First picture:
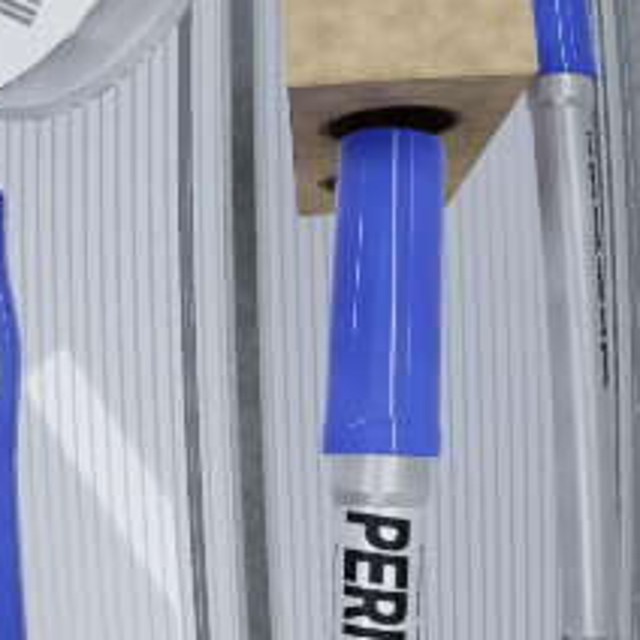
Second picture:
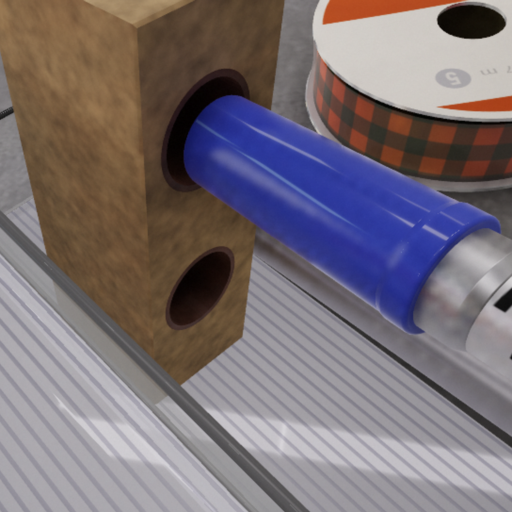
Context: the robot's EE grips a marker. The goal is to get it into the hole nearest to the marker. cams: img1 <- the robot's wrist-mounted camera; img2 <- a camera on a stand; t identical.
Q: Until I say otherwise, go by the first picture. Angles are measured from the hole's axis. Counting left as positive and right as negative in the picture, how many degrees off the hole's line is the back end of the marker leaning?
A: 6.7°
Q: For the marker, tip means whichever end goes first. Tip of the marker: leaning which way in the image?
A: Right
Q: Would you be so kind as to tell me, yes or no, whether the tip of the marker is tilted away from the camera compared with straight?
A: Yes
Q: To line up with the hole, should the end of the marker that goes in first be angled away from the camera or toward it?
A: toward
